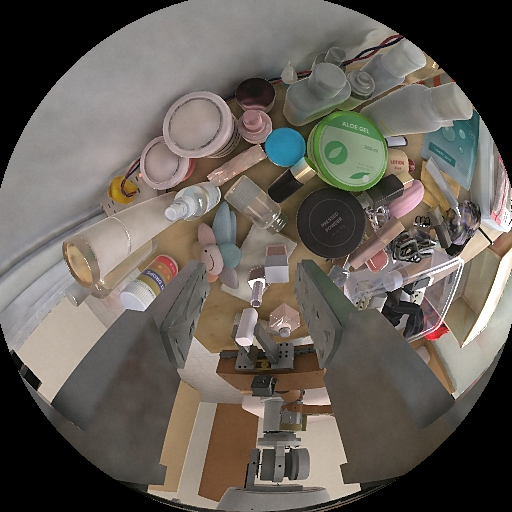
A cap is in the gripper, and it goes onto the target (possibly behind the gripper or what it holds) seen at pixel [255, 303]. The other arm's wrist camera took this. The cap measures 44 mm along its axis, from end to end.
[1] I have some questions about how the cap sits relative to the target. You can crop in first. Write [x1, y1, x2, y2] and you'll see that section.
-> [200, 280, 300, 380]
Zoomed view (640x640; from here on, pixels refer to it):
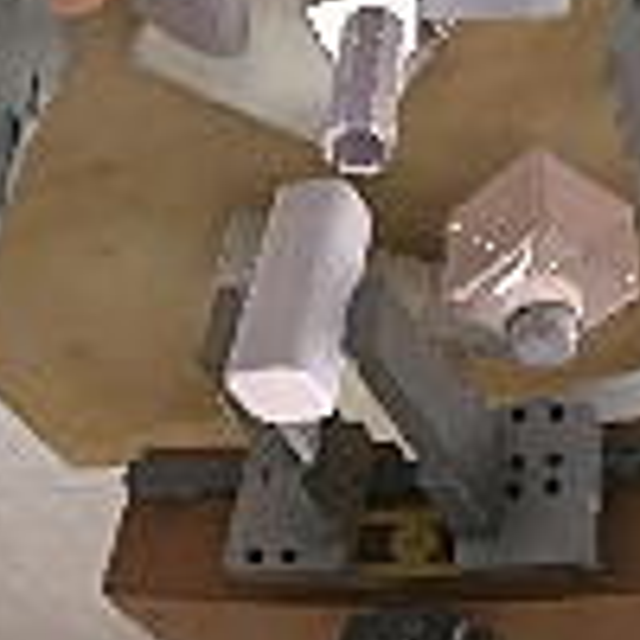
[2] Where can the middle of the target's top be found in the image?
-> (357, 149)
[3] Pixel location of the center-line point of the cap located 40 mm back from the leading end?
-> (282, 380)
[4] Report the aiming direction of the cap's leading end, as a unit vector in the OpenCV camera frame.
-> [0.15, -0.49, 0.86]
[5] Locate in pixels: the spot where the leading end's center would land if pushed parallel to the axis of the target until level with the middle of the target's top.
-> (332, 156)
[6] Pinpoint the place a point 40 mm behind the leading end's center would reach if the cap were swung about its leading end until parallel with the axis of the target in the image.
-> (297, 377)
